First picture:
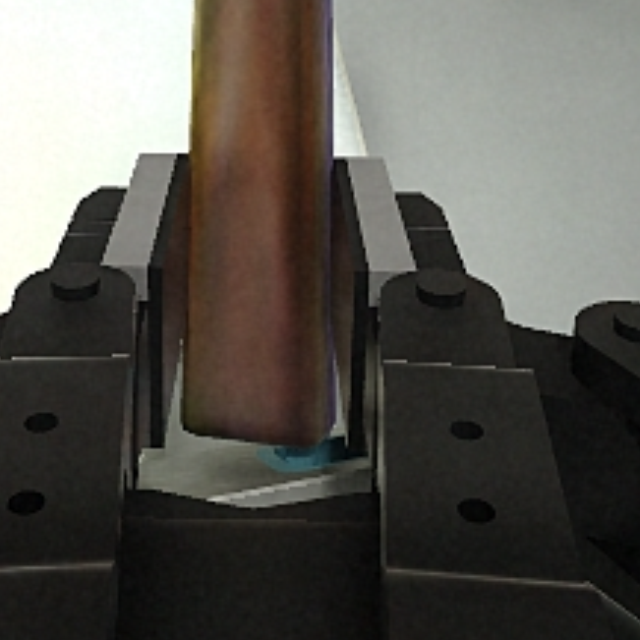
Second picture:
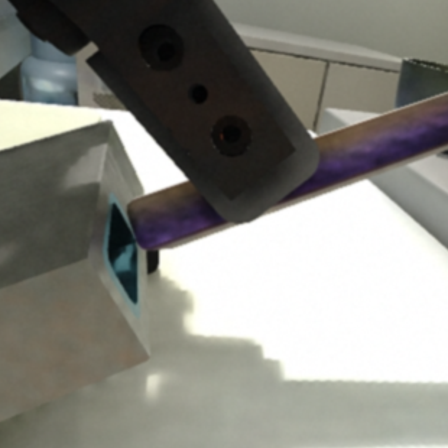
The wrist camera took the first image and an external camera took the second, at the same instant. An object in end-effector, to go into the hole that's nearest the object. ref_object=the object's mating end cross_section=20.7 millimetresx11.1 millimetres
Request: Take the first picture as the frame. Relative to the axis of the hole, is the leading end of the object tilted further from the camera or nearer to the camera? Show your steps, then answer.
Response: If it were straight, the object would be seen about 76° from end-on
It's seen about 74° from end-on
Its tail end leans 76 - 74 = 2° nearer to the camera, so its leading end points further from the camera
Answer: Further
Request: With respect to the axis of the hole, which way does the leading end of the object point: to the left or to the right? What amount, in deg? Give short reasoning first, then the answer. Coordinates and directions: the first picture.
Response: Leading end at (257, 436)
50 mm back along its center line: (263, 75)
If it were straight, that would be at (224, 77)
The difference has a component of 38.5 px to the right
At about 7.04 px/mm, that's 38.5 / 7.04 = 5.5 mm
Its tail end leans asin(5.5 / 50) = 6° that way, so its leading end points to the left
Answer: 6° left
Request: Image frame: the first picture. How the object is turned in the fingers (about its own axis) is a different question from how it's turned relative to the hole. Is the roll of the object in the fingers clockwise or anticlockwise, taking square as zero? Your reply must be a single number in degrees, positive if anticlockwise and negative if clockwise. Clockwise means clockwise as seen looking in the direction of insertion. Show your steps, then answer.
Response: Across its leading end, its midline runs from (191, 429) to (326, 444)
Square in the fingers, that would run from (186, 435) to (329, 437)
So it's rolled about 19° clockwise
Answer: -19
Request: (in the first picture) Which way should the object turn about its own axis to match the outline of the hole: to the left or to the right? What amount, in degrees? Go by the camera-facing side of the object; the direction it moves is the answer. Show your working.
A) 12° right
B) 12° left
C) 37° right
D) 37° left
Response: Across its leading end, its midline runs from (191, 429) to (326, 444)
Matched to the hole, that would run from (187, 442) to (325, 431)
So it's rolled about 37° to the left
Answer: C
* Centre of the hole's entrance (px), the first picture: (355, 445)
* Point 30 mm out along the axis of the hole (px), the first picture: (333, 226)
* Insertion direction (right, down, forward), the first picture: [0.10, 0.99, -0.10]
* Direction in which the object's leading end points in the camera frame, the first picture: [-0.01, 1.00, -0.07]
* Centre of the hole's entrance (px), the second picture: (124, 250)
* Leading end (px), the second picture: (144, 229)
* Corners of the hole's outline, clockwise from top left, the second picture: (113, 197), (137, 243), (137, 311), (106, 259)
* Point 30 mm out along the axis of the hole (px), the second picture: (275, 196)
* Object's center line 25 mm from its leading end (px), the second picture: (253, 190)
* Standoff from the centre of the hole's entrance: 2.3 mm
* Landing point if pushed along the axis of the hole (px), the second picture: (134, 232)
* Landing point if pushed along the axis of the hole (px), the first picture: (259, 454)
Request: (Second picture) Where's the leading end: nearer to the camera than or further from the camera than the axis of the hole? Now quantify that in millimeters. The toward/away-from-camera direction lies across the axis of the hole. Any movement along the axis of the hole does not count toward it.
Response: 13.0 mm further
